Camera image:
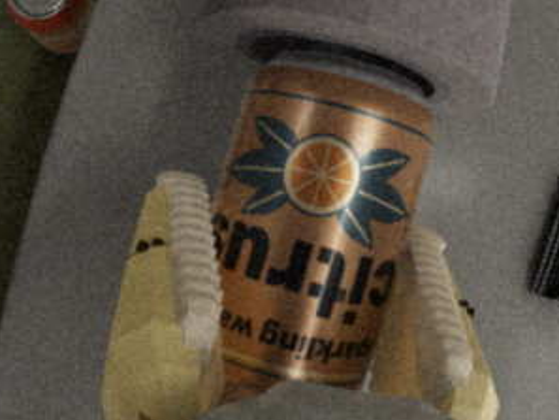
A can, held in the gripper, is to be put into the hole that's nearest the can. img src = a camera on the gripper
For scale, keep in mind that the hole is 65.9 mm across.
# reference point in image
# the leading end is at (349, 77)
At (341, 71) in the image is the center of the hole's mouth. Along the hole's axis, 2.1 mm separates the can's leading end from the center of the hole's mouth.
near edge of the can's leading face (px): (355, 57)
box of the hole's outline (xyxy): [251, 36, 434, 100]
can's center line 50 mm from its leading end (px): (310, 220)
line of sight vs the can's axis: 77°
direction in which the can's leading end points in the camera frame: [0.27, -0.94, 0.19]
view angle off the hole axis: 76°
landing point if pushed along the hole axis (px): (351, 71)
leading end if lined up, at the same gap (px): (340, 77)
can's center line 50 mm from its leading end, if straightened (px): (311, 220)

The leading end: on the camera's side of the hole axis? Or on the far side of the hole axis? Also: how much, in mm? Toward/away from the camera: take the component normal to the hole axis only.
Hard to tell from this view: probably between 9.0 mm to the camera's side and 4.0 mm to the far side. A closer look or another angle would help.
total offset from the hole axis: 5.0 mm
